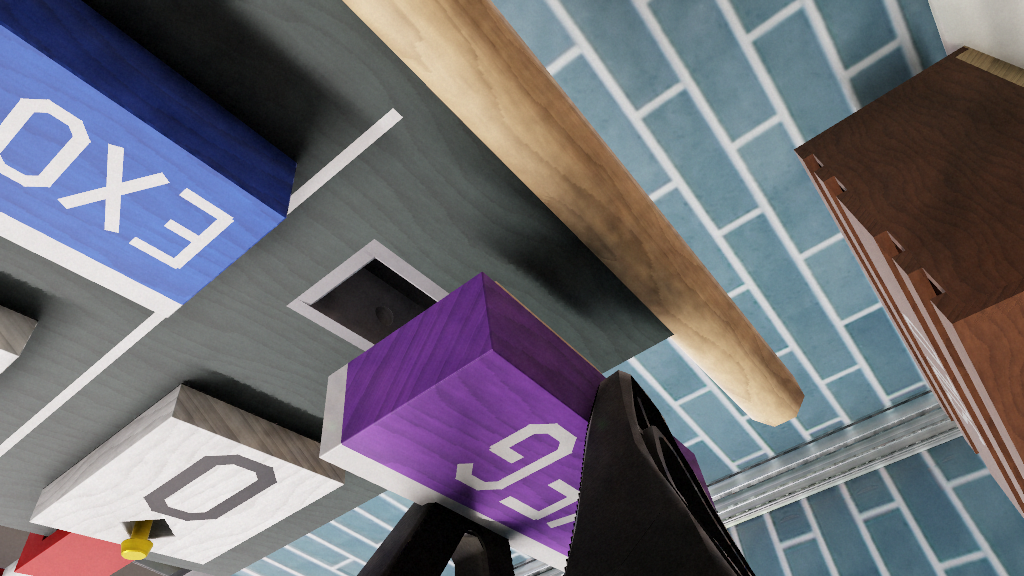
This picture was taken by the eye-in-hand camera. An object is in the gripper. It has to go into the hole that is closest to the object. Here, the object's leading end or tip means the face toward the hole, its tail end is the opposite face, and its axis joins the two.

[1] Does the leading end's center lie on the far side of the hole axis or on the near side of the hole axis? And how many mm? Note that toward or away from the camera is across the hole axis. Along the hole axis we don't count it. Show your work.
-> Leading end at [521, 344], hole at [411, 327]
Gap along the axis ≈ 14.5 mm
Pushed straight in, it lands at [512, 296]
Its miss has a component of 19.6 px to the near side
Scale that way ≈ 2.87 px/mm
Offset = 19.6 / 2.87 = 6.8 mm
Answer: 6.8 mm to the near side
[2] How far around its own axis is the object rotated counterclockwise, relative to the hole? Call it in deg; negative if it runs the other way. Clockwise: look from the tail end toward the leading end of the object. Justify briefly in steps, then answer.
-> Across its leading end, its midline runs from [492, 361] to [551, 325]
Matched to the hole, that would run from [492, 362] to [551, 325]
So it's rolled about 1° clockwise
Answer: -1
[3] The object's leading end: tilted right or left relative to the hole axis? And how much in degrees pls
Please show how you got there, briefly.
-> Leading end at [521, 344]
30 mm back along its center line: [543, 464]
If it were straight, that would be at [544, 468]
The difference has a component of 1.0 px left
At about 5.41 px/mm, that's 1.0 / 5.41 = 0.2 mm
Its tail end leans asin(0.2 / 30) = 0° that way
Answer: 0°
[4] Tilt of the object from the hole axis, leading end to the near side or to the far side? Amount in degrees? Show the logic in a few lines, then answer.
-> Leading end at [521, 344]
30 mm back along its center line: [543, 464]
If it were straight, that would be at [544, 468]
The difference has a component of 3.6 px to the near side
At about 2.71 px/mm, that's 3.6 / 2.71 = 1.3 mm
Its tail end leans asin(1.3 / 30) = 2° that way, so its leading end points to the far side
Answer: 2° to the far side
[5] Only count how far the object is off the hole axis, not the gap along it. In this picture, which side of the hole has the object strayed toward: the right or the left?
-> It has strayed toward the right.
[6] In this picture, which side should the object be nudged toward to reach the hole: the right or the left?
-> It should be nudged toward the left.
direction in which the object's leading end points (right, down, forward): [-0.13, -0.67, 0.73]
